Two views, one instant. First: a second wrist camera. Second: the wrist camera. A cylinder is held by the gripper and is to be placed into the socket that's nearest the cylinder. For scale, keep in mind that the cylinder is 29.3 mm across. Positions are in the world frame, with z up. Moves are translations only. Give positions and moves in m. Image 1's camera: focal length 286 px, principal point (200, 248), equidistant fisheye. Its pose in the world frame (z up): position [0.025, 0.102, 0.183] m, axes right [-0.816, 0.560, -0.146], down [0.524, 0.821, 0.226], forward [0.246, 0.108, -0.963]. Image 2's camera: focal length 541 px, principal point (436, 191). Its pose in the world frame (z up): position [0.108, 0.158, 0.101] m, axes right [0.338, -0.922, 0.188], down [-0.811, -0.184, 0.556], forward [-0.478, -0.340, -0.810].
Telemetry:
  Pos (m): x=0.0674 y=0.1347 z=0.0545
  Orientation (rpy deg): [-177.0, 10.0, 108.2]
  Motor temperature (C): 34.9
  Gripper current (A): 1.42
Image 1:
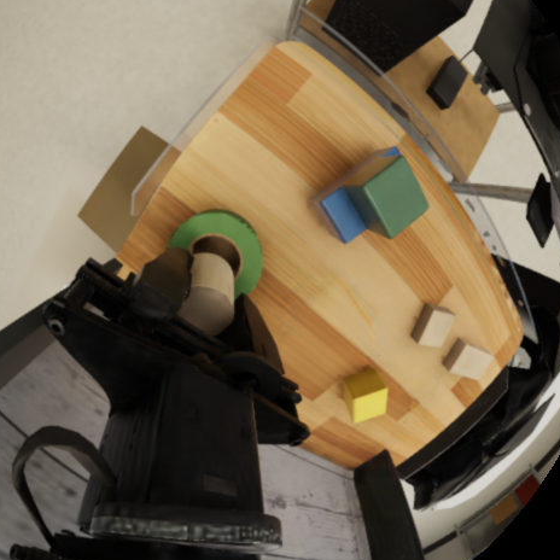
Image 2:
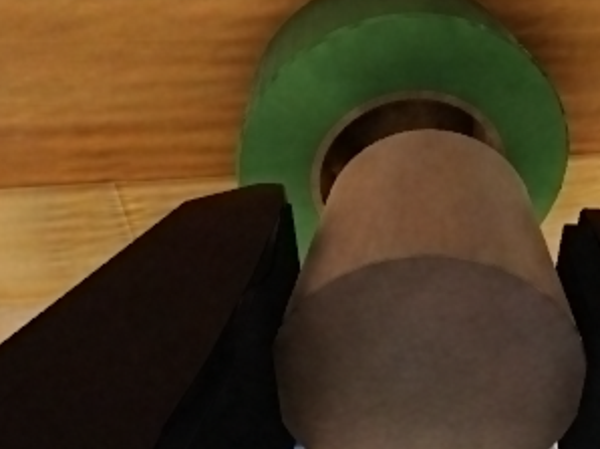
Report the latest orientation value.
[-177.0, 10.0, 108.2]
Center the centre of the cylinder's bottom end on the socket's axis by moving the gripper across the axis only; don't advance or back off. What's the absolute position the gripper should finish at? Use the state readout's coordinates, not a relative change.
x=0.0636 y=0.1332 z=0.0545
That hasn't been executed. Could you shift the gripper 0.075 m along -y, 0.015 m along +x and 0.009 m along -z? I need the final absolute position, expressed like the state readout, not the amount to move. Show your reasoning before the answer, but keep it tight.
Now at x=0.0674 y=0.1347 z=0.0545
Move by x=0.0150 y=-0.0750 z=-0.0090
x: 0.0674 + 0.0150 = 0.0824
y: 0.1347 - 0.0750 = 0.0597
z: 0.0545 - 0.0090 = 0.0455
So: x=0.0824 y=0.0597 z=0.0455
